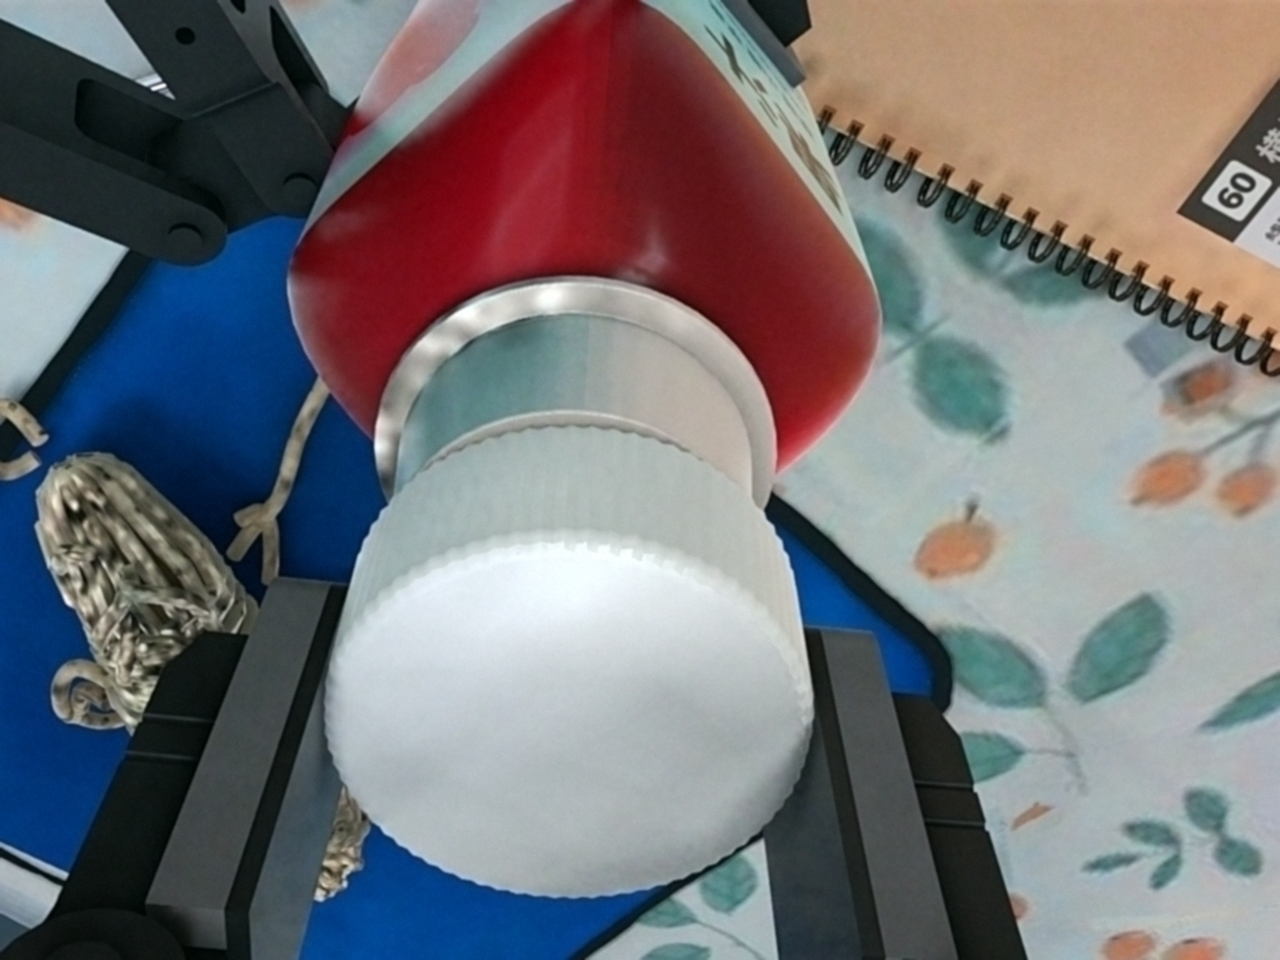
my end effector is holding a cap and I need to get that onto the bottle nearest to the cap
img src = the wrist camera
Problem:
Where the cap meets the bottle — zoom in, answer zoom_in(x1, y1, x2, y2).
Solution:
zoom_in(250, 250, 960, 960)
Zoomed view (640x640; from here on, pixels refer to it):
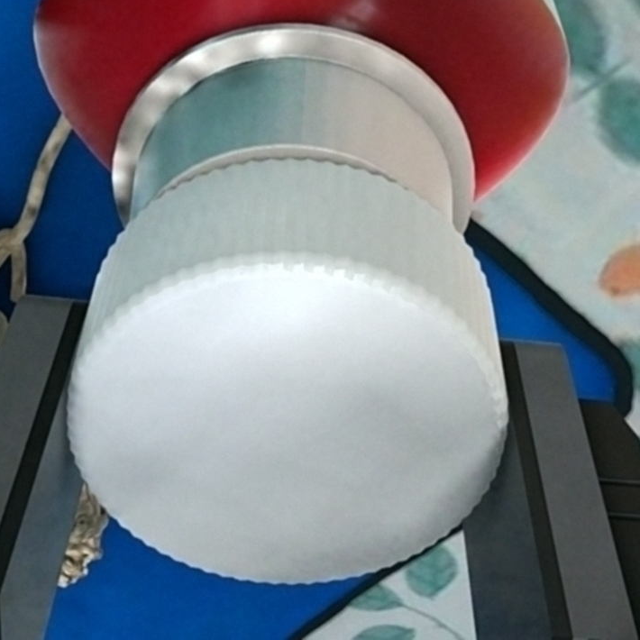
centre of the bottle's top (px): (288, 283)
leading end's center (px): (293, 328)
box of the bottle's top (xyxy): [124, 144, 450, 401]
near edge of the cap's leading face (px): (305, 156)
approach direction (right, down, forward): [0.00, -0.57, 0.82]
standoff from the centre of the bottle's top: 1 mm
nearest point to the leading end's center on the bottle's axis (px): (288, 290)
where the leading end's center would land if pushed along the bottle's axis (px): (293, 321)
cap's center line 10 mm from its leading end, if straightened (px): (288, 396)

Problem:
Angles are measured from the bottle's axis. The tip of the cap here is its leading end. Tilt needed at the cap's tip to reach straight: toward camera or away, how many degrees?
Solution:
Toward, 2°

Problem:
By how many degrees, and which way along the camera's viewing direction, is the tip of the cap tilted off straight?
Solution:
2° away from the camera

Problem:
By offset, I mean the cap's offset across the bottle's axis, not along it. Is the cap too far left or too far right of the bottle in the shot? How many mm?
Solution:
Right, 1 mm

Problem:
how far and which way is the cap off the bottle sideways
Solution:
1 mm right

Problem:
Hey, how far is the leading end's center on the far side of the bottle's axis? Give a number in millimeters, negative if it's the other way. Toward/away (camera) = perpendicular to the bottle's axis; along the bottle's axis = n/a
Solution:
5

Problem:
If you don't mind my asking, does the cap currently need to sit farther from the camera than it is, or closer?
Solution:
closer
